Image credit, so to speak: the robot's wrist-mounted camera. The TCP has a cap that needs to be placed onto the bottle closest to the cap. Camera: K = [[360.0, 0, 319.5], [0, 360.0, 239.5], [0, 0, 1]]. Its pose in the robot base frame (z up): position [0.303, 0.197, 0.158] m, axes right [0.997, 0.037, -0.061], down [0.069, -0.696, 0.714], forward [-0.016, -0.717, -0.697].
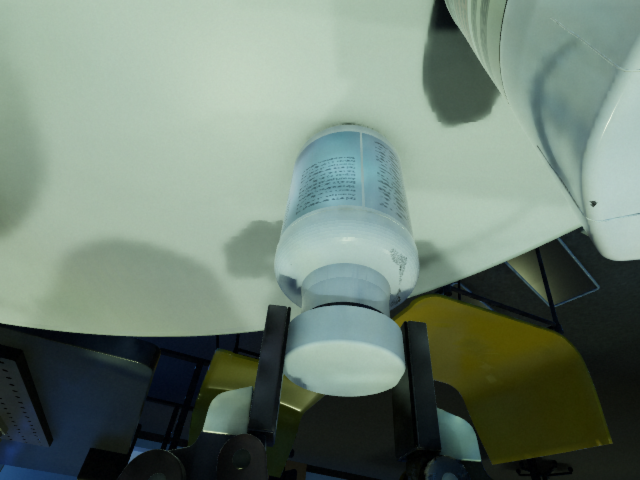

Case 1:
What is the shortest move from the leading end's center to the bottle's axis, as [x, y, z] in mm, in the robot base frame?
[0.3, 2.2, 0.0]
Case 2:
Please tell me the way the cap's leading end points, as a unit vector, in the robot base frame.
[0.00, 0.00, -1.00]
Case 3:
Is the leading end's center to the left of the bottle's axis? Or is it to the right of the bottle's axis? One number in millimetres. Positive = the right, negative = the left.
-0.5
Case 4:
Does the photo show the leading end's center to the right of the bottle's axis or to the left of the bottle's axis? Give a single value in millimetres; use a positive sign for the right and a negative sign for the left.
-0.5
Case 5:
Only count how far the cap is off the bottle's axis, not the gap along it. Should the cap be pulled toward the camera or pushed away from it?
pulled
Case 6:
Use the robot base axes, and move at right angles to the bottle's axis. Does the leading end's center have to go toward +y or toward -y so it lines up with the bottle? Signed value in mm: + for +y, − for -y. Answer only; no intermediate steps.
+2.2
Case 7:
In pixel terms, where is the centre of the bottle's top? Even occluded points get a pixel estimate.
(345, 327)
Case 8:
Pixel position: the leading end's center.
(343, 338)
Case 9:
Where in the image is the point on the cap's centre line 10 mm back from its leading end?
(343, 366)
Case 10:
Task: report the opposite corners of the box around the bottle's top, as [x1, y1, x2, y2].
[299, 302, 390, 349]
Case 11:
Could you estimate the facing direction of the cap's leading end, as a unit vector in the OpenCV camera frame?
[0.06, -0.71, 0.70]
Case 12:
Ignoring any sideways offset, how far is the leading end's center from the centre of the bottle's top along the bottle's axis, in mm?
2.7 mm
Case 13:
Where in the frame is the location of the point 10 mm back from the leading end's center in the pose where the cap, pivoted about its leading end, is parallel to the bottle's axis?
(343, 366)
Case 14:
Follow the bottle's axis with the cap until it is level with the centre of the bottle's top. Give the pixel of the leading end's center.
(343, 331)
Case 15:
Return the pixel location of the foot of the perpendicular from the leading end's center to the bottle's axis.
(344, 335)
